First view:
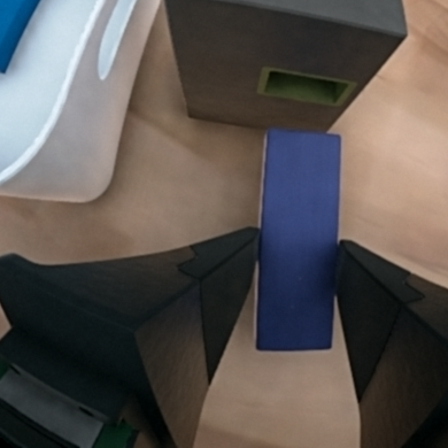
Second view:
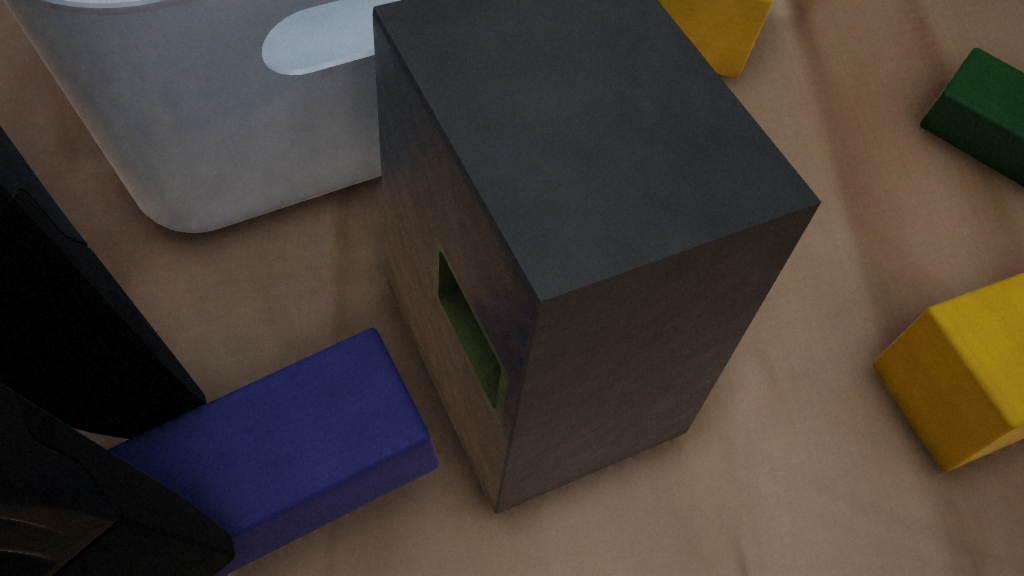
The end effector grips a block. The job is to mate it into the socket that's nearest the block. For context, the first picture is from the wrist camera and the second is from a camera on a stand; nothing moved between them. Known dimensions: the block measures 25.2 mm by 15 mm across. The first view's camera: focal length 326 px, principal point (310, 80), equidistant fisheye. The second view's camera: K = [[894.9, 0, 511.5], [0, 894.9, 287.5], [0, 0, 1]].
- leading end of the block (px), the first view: (301, 135)
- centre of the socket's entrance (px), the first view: (305, 88)
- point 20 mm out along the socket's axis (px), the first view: (301, 145)
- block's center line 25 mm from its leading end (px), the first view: (298, 206)
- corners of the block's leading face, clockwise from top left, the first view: (267, 127), (342, 133), (331, 141), (264, 135)
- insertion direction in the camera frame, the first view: [0.05, -0.87, 0.50]
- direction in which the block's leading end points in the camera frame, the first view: [0.05, -0.93, 0.37]
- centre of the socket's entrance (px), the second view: (467, 329)
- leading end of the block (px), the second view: (408, 395)
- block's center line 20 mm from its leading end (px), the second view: (306, 445)
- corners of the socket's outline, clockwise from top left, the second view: (439, 248), (501, 368), (494, 411), (438, 297)
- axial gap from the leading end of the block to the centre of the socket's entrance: 12.2 mm
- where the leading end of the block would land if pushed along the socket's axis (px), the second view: (469, 372)
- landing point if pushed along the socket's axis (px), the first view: (303, 104)
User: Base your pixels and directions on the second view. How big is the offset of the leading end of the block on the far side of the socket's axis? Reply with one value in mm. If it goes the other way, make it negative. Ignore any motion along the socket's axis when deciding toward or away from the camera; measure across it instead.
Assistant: 9.5
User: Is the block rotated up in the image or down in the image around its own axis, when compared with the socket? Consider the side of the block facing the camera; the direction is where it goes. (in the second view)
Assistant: up
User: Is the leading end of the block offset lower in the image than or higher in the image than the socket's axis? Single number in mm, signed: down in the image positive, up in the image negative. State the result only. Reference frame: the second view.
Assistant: 7.4
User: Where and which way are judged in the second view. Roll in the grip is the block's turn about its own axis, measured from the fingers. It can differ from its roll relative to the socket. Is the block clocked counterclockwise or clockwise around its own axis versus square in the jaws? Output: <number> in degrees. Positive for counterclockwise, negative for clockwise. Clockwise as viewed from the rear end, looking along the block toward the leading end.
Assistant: -8.5
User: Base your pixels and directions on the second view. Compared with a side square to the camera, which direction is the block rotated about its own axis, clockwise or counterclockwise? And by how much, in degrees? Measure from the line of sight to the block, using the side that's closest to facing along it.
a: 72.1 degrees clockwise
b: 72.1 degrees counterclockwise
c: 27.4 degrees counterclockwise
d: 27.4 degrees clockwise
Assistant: c
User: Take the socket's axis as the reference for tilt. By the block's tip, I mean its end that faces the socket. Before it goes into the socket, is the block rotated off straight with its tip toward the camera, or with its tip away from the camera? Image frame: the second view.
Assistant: It's rotated with its tip toward the camera.
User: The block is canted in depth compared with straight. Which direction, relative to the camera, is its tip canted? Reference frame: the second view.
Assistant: Toward the camera
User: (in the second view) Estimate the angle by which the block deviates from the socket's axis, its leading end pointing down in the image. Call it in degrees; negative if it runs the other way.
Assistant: -5.6
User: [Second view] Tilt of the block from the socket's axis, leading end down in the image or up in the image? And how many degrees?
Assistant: up, 5.6 degrees
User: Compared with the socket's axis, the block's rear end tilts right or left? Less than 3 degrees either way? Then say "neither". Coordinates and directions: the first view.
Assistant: neither
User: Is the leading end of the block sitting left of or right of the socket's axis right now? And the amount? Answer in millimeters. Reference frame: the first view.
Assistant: left, 0.1 mm
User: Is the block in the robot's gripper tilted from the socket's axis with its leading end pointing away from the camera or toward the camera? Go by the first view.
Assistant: toward
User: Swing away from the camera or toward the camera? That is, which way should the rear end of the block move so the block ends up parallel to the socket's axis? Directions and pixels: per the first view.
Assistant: toward
